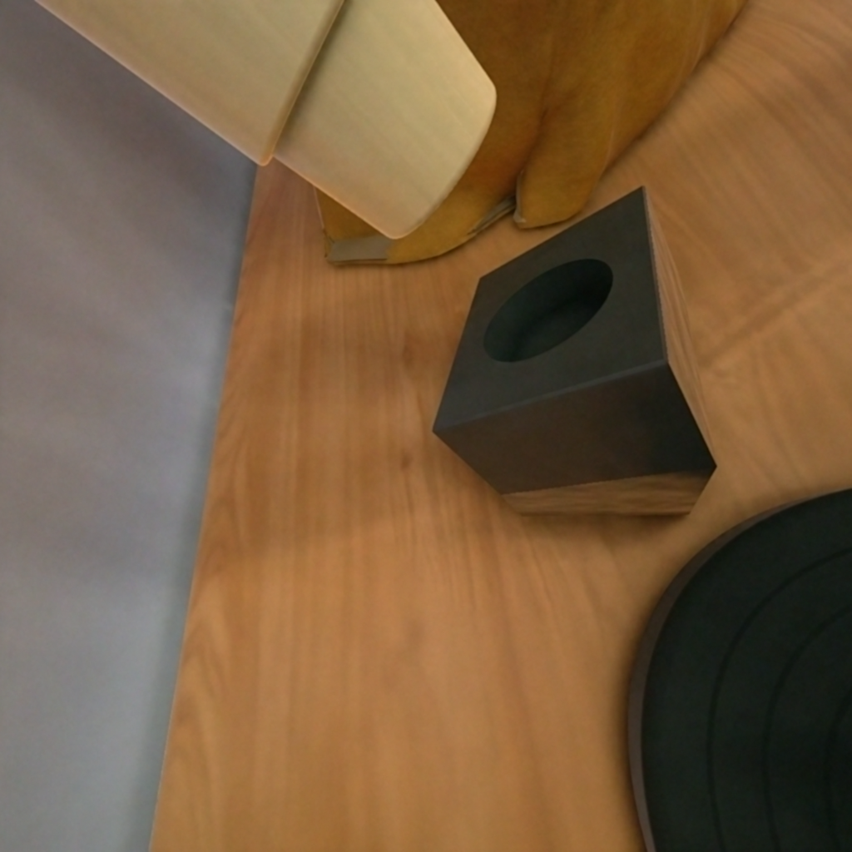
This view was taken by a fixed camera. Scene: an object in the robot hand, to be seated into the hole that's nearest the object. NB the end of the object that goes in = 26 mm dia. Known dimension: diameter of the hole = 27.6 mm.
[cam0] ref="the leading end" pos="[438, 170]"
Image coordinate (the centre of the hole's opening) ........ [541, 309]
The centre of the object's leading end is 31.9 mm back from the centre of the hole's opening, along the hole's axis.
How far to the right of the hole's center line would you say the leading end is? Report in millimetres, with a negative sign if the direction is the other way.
-1.5
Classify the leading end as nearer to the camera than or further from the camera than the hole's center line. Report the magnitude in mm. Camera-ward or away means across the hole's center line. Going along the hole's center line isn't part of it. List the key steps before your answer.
Leading end at [438, 170], hole at [541, 309]
Gap along the axis ≈ 31.9 mm
Pushed straight in, it lands at [536, 317]
Its miss has a component of 3.7 px nearer to the camera
Scale that way ≈ 2.47 px/mm
Offset = 3.7 / 2.47 = 1.5 mm
Answer: 1.5 mm nearer
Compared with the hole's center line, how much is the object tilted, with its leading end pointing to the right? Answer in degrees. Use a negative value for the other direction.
11
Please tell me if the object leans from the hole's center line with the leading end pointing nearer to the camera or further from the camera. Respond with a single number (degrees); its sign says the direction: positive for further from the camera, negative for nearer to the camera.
7
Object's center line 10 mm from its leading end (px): [387, 119]
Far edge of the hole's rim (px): [524, 284]
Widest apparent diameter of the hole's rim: 151 px
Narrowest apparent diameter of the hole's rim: 69 px
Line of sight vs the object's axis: 75°
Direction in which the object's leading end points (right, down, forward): [0.76, 0.39, 0.53]
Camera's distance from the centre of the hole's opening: 8.5 cm
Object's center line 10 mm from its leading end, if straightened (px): [396, 106]
